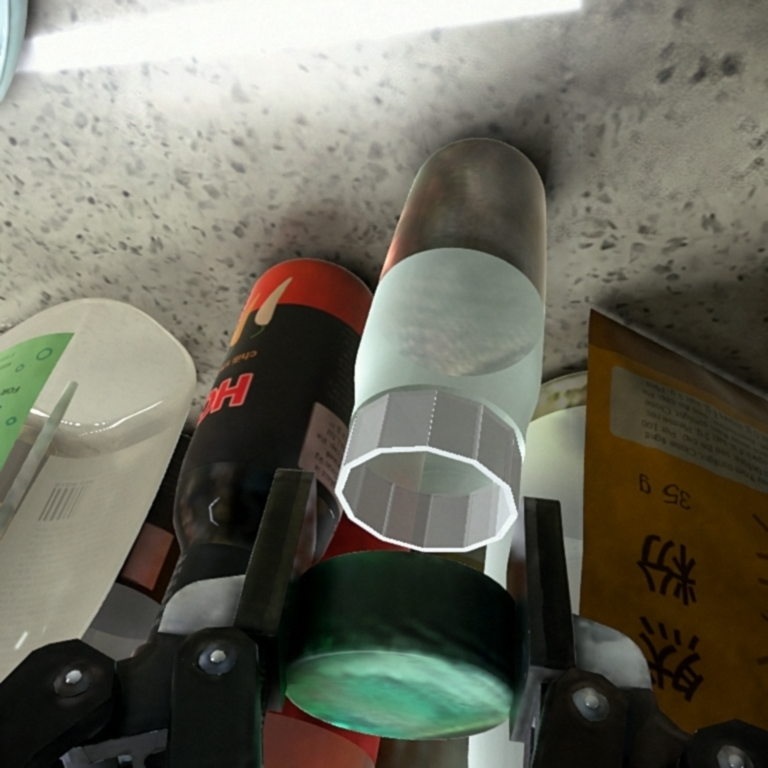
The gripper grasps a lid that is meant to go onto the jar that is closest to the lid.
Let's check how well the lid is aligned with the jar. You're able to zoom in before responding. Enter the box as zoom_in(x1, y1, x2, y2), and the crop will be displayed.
zoom_in(170, 358, 580, 768)
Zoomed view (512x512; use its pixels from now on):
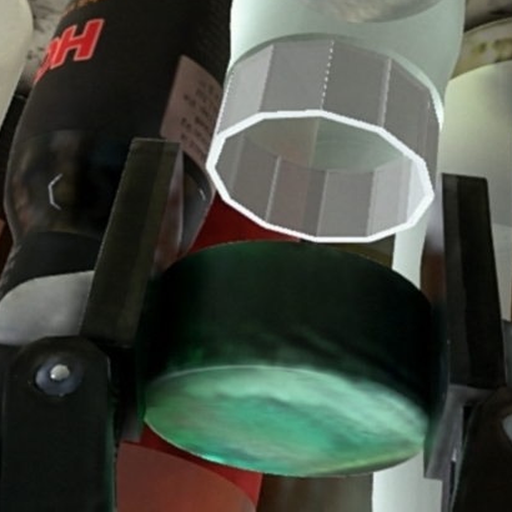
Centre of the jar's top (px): [318, 181]
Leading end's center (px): [293, 310]
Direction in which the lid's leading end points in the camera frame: [0.10, -0.74, 0.66]
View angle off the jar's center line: 56 degrees
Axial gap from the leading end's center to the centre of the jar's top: 20.2 mm
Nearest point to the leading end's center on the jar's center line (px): [299, 297]
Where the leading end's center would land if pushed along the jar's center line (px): [312, 195]
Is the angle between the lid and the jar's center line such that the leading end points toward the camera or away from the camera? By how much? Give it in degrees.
Toward, 1 degree
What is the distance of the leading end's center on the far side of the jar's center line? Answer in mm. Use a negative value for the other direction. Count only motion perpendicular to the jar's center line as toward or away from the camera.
4.4
